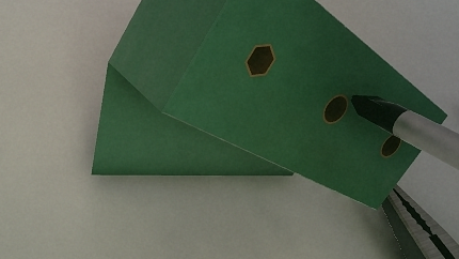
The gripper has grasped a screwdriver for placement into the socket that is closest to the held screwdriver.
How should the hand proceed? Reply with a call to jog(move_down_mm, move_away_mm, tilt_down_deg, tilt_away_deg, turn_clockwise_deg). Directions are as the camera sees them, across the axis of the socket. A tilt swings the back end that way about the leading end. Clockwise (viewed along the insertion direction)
jog(4.3, 0.3, -1, 0, 0)
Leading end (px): [353, 98]
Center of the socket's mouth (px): [335, 109]
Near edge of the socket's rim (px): [327, 105]
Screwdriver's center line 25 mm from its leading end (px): [447, 146]
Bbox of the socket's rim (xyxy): [324, 96, 346, 122]
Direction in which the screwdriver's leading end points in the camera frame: [-0.40, -0.47, 0.79]
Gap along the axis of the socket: 3.0 mm
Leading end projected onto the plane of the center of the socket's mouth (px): [344, 93]
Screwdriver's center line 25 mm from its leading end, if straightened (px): [448, 145]
